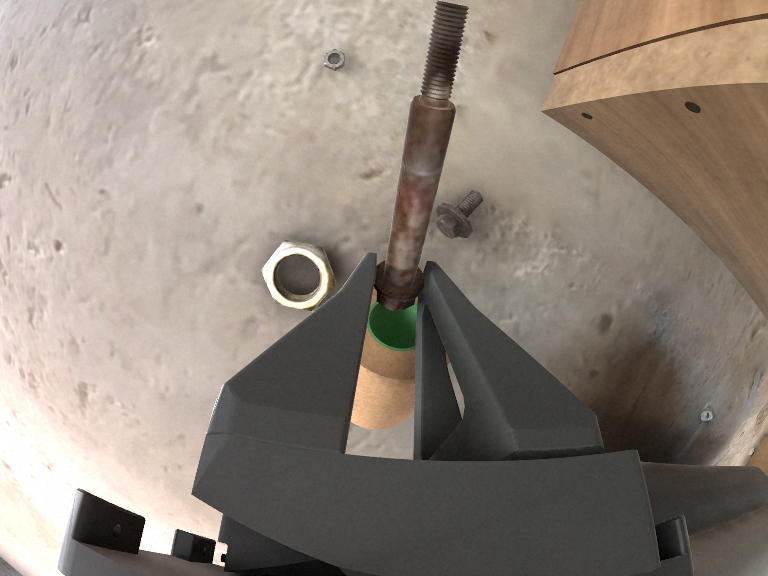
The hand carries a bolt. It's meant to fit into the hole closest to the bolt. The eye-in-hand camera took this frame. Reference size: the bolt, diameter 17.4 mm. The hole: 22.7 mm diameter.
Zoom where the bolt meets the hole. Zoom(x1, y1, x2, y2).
zoom(270, 170, 520, 420)
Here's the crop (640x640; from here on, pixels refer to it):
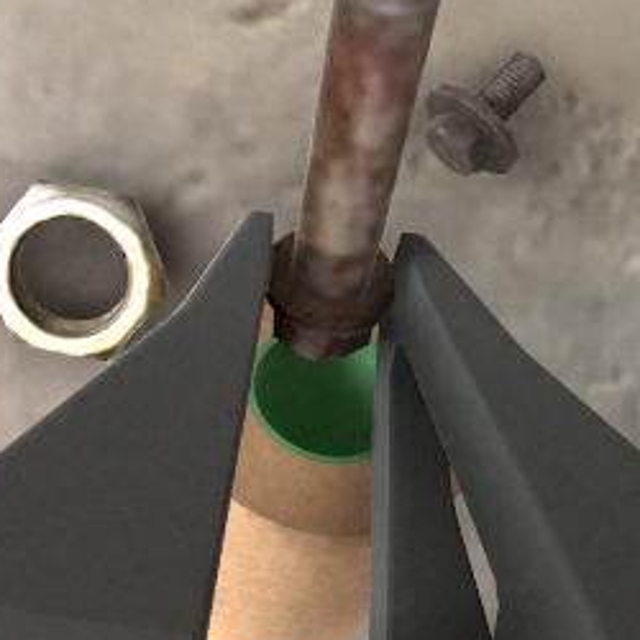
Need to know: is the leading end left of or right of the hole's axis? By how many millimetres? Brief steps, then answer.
Leading end at (320, 323), hole at (330, 390)
Gap along the axis ≈ 14.1 mm
Pushed straight in, it lands at (301, 381)
Its miss has a component of 29.5 px left
Scale that way ≈ 6.77 px/mm
Offset = 29.5 / 6.77 = 4.4 mm
Final answer: Left, 4.4 mm
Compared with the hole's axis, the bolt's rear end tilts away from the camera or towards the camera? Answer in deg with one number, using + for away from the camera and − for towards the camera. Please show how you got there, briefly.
Leading end at (320, 323)
30 mm back along its center line: (354, 157)
If it were straight, that would be at (372, 157)
The difference has a component of 4.4 px towards the camera
At about 5.65 px/mm, that's 4.4 / 5.65 = 0.8 mm
Its rear end leans asin(0.8 / 30) = 2° that way, so its leading end points away from the camera
Final answer: -2
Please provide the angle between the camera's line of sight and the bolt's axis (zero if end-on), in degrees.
39 degrees
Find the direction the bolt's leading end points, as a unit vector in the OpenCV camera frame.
[-0.10, 0.63, 0.77]
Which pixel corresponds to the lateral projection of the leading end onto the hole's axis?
(351, 332)
